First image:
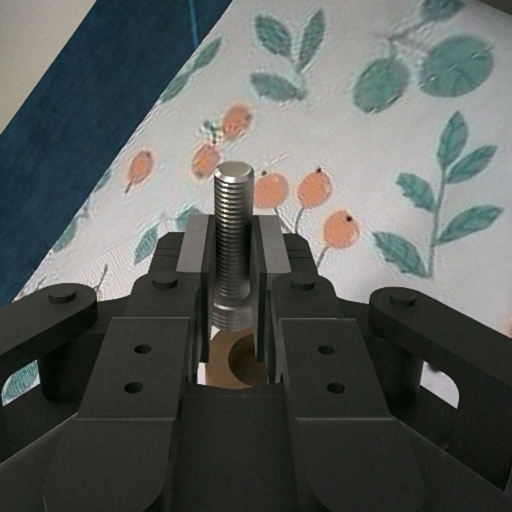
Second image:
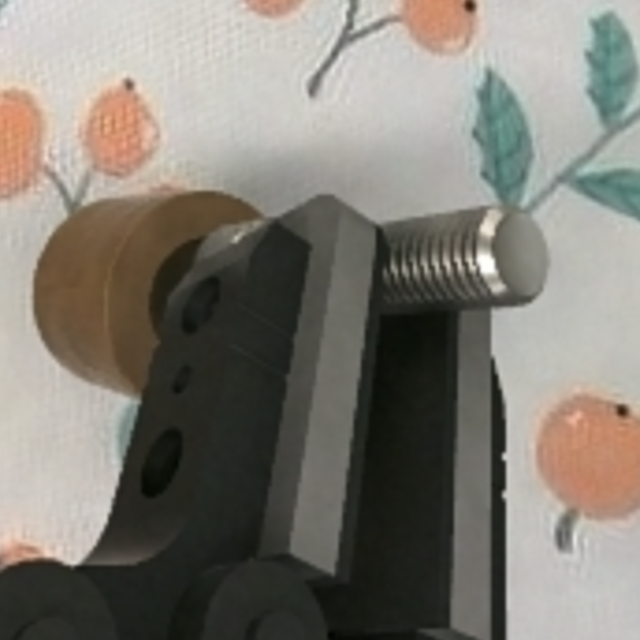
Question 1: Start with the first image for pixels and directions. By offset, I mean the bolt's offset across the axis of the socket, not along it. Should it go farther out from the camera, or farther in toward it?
Farther out from the camera, 1 mm.
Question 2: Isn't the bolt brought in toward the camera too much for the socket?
Yes
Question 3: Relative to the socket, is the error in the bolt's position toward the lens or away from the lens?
Toward the lens
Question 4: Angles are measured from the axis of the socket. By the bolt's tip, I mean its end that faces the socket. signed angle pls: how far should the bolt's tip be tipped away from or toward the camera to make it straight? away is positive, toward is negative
+6°
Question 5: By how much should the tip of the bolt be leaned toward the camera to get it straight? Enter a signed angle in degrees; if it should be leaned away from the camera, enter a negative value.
-6°
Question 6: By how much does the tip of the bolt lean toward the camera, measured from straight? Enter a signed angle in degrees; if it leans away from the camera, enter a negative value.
6°
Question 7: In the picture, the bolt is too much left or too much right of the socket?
Too much left
